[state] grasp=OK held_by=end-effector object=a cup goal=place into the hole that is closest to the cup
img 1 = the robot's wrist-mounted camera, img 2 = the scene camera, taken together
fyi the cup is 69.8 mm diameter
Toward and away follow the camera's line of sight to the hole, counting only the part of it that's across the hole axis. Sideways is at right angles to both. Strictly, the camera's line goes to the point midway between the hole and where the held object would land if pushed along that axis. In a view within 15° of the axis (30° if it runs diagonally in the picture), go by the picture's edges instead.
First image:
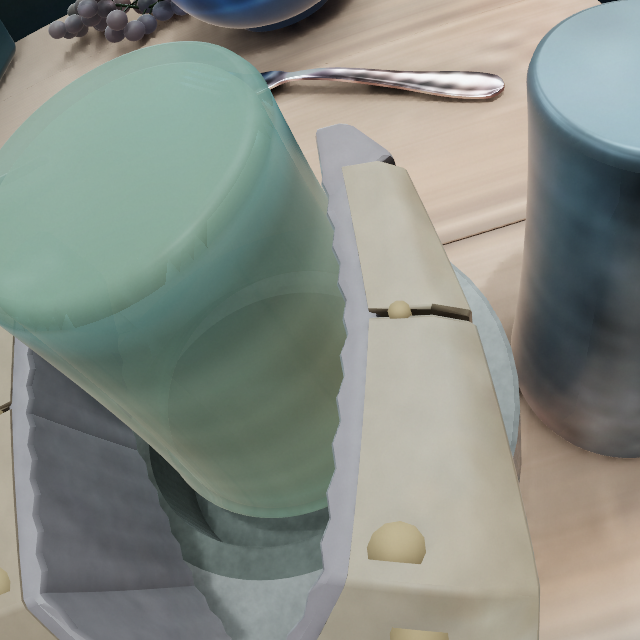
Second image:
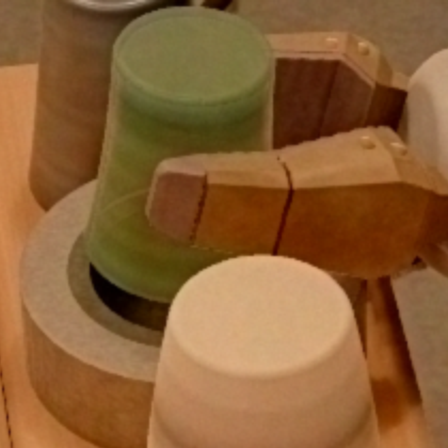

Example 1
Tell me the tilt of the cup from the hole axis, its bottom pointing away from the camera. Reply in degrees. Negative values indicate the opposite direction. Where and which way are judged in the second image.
-1

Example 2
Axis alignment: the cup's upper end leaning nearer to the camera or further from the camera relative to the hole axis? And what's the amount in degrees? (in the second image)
1° further
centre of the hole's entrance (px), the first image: [272, 409]
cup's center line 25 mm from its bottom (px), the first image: [245, 338]
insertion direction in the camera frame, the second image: [0.01, 0.73, 0.68]
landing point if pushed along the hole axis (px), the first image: [292, 393]

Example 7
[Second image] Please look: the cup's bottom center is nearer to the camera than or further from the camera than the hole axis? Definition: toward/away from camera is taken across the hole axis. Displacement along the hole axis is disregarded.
further

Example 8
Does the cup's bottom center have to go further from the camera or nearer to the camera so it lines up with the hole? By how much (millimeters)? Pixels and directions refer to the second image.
5 mm nearer

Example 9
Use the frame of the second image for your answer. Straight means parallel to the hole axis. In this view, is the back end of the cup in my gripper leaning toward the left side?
No

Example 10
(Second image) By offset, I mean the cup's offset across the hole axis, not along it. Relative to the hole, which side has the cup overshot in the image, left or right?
Left
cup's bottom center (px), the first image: [283, 382]
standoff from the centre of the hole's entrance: 6 mm
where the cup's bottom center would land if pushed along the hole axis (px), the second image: [181, 257]
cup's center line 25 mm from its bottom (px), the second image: [184, 188]
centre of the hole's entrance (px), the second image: [192, 265]
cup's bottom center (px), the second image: [180, 243]
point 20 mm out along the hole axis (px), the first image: [242, 372]
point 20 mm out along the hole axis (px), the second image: [191, 222]

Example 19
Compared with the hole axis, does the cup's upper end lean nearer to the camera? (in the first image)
yes

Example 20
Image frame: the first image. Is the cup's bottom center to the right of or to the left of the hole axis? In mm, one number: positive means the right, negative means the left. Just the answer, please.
+6
